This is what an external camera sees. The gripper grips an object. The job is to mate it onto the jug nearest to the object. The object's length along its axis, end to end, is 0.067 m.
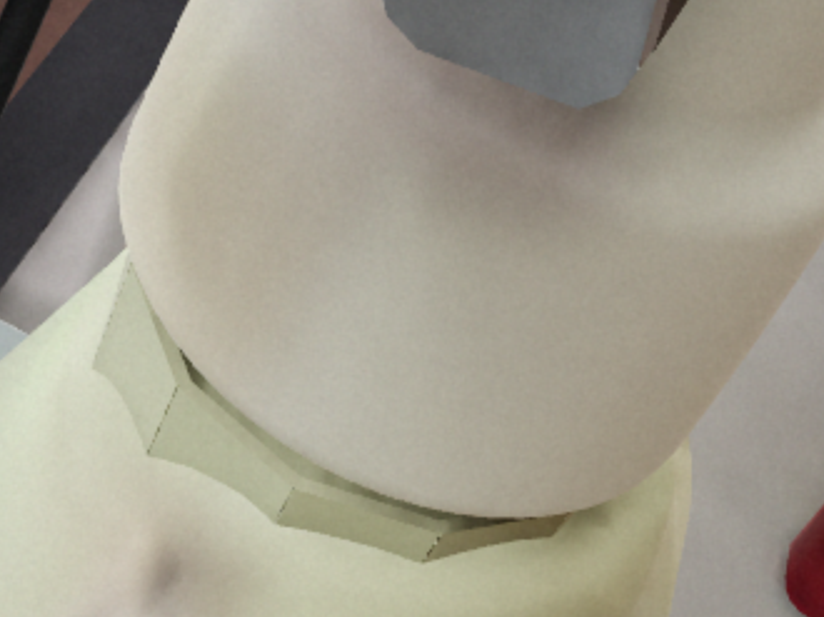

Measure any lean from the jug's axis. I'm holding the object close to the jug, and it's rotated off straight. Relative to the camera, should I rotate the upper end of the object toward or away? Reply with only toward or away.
toward
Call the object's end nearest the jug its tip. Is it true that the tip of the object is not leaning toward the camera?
No
